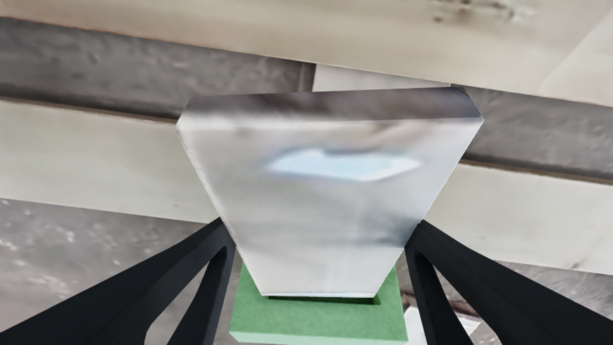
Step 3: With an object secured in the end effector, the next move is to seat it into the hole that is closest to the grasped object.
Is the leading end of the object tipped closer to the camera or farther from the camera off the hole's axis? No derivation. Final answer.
Farther
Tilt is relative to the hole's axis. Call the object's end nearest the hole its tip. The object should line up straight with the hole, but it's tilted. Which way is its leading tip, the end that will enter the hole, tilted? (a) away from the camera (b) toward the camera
a
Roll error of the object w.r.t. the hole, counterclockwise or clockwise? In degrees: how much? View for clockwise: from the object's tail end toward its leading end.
1 degree counterclockwise
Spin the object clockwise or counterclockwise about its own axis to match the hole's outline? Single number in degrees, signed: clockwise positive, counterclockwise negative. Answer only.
1
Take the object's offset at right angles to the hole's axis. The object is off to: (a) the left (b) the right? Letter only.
a
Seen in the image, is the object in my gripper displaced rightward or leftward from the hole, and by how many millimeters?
Leftward, 4.9 mm
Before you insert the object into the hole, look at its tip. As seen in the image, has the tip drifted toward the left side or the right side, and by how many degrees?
The right side, 3 degrees
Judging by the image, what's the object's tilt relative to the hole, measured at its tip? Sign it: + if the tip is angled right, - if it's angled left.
3°
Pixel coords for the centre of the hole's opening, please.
[323, 288]
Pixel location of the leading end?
[316, 286]
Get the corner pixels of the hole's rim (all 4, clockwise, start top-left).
[268, 272], [377, 278], [381, 305], [264, 299]
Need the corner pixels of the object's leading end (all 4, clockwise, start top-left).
[263, 274], [370, 276], [373, 298], [260, 295]
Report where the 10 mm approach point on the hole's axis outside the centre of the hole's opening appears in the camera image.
[324, 284]
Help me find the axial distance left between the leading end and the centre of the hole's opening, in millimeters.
5.1
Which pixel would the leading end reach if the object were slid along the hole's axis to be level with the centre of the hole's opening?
[316, 288]
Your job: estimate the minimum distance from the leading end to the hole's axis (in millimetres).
5.1
